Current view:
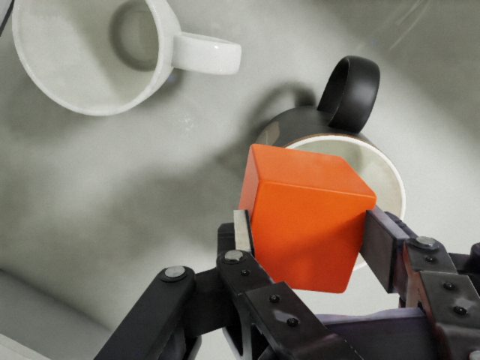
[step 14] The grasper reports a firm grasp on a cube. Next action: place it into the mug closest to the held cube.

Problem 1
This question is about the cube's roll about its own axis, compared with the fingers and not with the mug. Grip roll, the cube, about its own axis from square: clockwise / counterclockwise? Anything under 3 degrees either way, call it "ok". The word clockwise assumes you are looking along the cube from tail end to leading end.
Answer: Clockwise
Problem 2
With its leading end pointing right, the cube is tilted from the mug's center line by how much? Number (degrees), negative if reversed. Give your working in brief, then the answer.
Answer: Leading end at [286, 192]
30 mm back along its center line: [297, 219]
If it were straight, that would be at [291, 219]
The difference has a component of 5.2 px right
At about 2.17 px/mm, that's 5.2 / 2.17 = 2.4 mm
Its tail end leans asin(2.4 / 30) = 5° that way, so its leading end points left
So: -5
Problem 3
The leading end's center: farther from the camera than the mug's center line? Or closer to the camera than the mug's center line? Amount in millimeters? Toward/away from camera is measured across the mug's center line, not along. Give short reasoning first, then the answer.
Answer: Leading end at [286, 192], mug at [324, 212]
Gap along the axis ≈ 8.6 mm
Pushed straight in, it lands at [285, 186]
Its miss has a component of 35.0 px closer to the camera
Scale that way ≈ 1.6 px/mm
Offset = 35.0 / 1.6 = 21.9 mm
So: 21.9 mm closer
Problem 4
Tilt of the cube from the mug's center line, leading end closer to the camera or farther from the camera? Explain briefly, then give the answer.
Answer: If it were straight, the cube would be seen about 24° from end-on
It's seen about 26° from end-on
Its tail end leans 26 - 24 = 2° farther from the camera, so its leading end points closer to the camera
So: Closer
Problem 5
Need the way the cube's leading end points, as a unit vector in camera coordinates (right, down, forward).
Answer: [-0.05, -0.38, 0.92]
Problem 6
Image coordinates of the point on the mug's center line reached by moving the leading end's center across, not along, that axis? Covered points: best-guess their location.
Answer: [327, 219]
